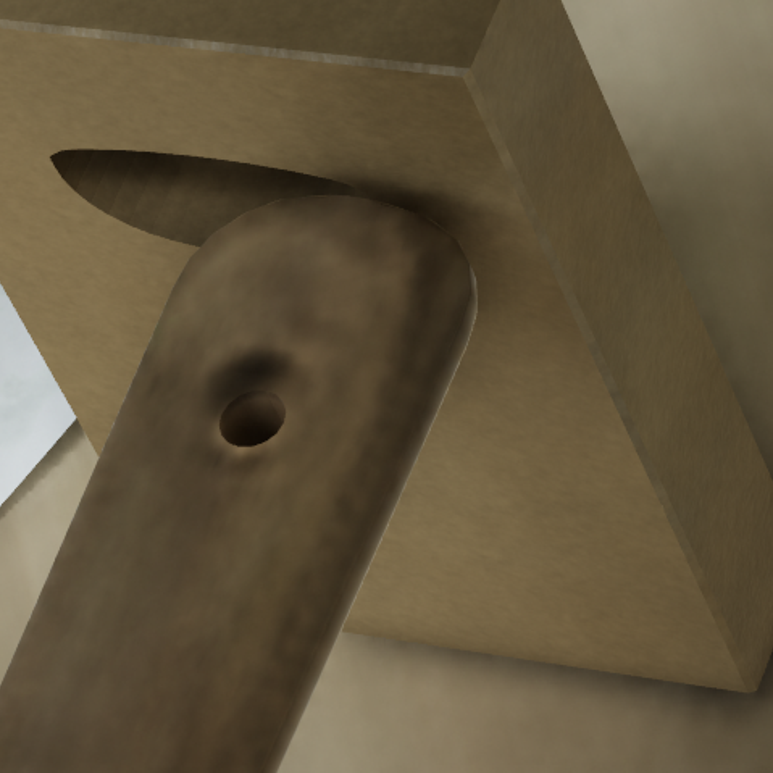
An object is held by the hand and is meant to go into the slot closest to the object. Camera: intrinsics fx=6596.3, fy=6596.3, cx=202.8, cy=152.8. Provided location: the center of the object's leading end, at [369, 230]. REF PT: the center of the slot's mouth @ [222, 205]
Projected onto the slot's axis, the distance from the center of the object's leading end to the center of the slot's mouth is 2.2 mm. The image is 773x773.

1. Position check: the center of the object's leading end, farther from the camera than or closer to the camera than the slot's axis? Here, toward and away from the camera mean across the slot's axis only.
closer
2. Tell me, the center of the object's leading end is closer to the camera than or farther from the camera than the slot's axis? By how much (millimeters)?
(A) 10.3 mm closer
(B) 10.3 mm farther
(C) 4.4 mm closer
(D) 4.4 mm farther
A
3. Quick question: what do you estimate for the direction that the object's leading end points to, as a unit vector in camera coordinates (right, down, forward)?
[0.36, -0.78, 0.52]
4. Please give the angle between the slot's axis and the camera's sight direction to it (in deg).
60 deg
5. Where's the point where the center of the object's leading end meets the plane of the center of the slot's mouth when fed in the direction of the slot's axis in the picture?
[377, 210]
